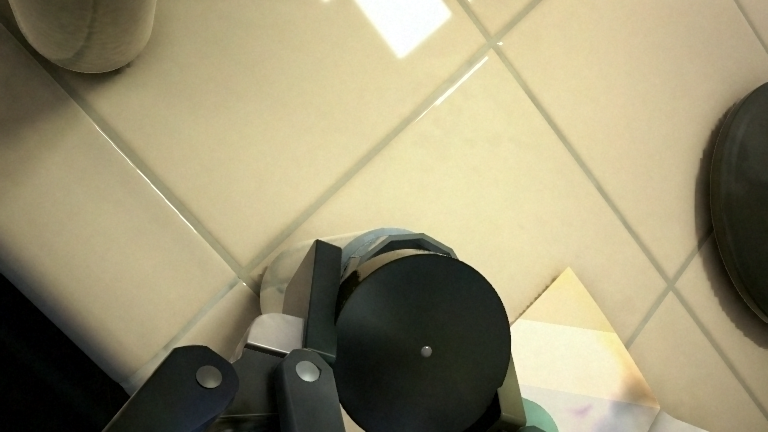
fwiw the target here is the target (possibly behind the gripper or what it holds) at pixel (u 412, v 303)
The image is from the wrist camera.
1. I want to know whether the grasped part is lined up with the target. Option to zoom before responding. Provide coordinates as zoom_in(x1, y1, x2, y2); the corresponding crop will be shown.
zoom_in(170, 82, 520, 432)
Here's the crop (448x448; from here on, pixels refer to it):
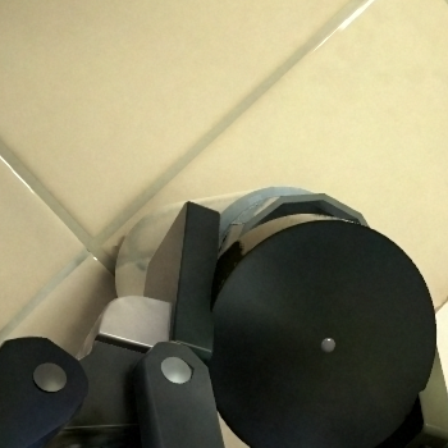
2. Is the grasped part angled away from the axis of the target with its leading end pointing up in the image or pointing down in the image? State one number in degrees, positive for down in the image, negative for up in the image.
-9
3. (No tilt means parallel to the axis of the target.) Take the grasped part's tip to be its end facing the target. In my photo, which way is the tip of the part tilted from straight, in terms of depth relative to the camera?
Away from the camera
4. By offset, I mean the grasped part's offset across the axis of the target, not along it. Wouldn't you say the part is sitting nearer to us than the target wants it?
Yes
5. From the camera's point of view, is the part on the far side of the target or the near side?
The near side
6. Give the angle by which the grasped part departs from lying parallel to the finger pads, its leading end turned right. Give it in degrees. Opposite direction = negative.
0
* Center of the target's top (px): (310, 283)
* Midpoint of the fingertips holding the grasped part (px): (289, 270)
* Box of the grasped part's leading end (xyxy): [190, 214, 407, 444]
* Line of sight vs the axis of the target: 27°
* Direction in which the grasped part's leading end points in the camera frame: [-0.31, -0.05, 0.95]
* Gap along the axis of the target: 11.5 mm
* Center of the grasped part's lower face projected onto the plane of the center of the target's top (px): (278, 324)
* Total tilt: 10°
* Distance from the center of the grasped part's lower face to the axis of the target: 10.9 mm
